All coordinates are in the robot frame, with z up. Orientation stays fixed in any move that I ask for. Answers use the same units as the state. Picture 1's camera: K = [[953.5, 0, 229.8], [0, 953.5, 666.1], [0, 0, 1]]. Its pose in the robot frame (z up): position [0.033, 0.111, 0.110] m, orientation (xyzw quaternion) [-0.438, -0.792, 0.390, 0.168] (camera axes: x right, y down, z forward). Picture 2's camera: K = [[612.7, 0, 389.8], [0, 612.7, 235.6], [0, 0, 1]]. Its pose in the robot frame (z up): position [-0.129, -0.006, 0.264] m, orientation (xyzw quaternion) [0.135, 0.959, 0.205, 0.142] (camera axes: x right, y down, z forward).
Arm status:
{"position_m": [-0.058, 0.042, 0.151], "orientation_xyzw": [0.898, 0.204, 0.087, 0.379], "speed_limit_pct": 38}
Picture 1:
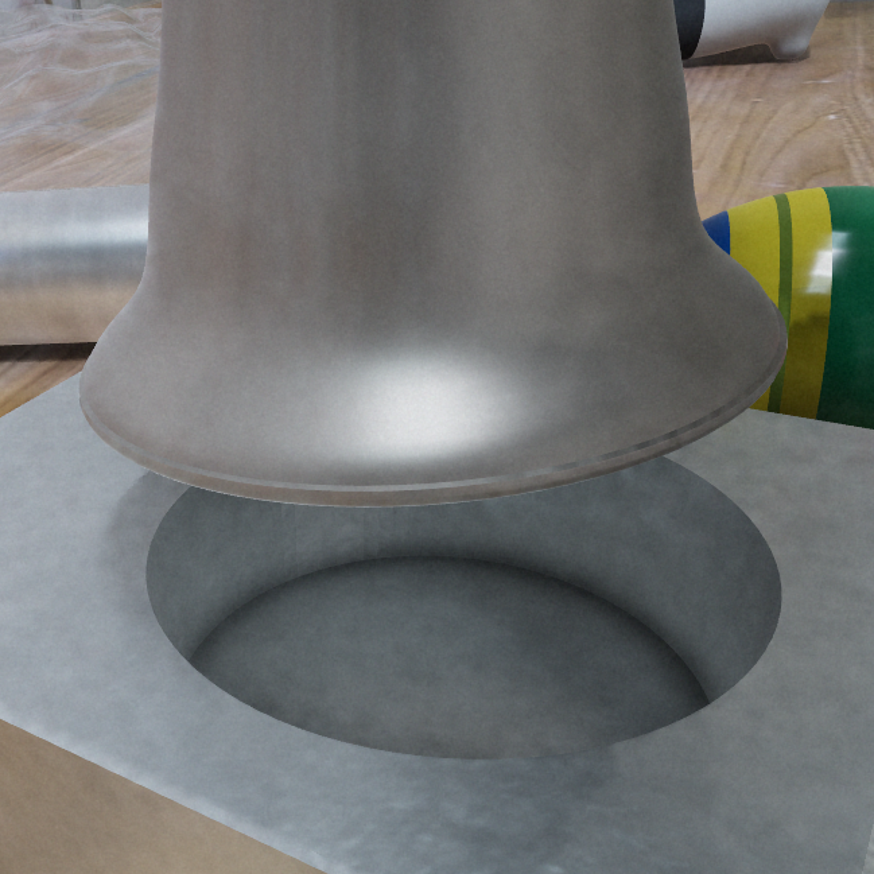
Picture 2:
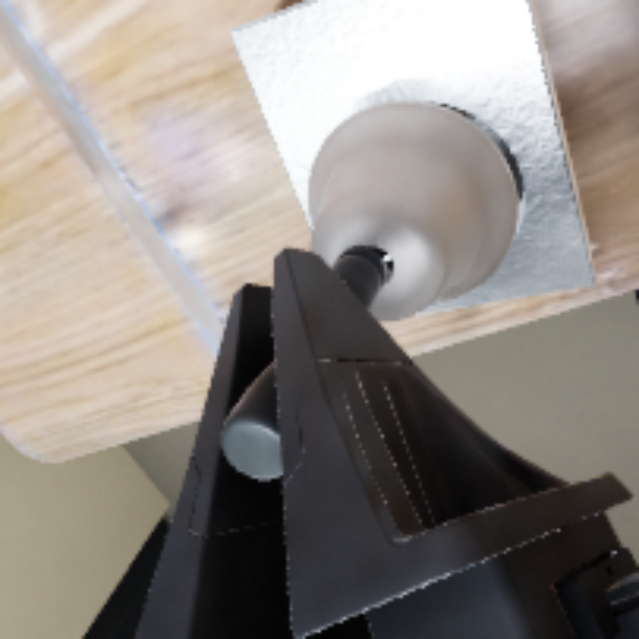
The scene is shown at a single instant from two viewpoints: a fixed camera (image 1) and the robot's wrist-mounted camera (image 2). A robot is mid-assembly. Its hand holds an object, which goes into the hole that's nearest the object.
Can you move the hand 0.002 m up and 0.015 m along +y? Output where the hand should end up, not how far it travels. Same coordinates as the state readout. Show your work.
Now at [-0.058, 0.042, 0.151]
Move by [0.000, 0.015, 0.002]
x: -0.058 + 0.000 = -0.058
y: 0.042 + 0.015 = 0.057
z: 0.151 + 0.002 = 0.153
Answer: [-0.058, 0.057, 0.153]

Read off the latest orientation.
[0.898, 0.204, 0.087, 0.379]
